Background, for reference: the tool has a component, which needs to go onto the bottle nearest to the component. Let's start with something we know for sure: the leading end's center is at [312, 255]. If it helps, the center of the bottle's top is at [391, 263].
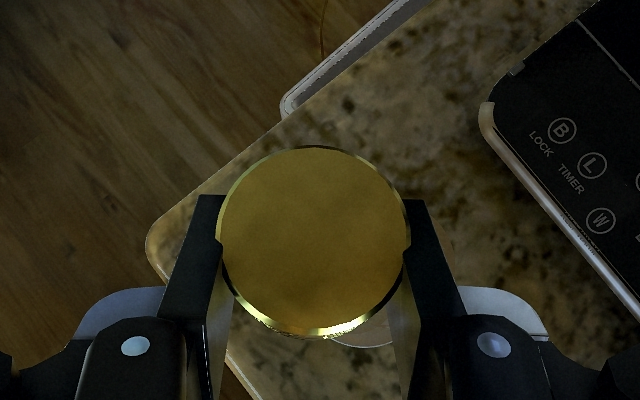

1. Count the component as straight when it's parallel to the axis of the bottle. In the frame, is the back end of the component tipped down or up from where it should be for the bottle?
up
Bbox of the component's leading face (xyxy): [229, 178, 393, 339]
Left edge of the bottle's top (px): [327, 263]
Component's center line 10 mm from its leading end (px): [312, 244]
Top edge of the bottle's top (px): [390, 200]
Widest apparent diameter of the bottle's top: 129 px
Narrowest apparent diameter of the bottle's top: 125 px
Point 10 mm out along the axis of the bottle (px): [398, 260]
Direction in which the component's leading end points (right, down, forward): [-0.03, 0.31, 0.95]
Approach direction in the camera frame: [-0.01, 0.19, 0.98]
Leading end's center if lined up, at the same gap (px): [408, 255]
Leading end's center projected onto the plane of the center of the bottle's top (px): [312, 262]
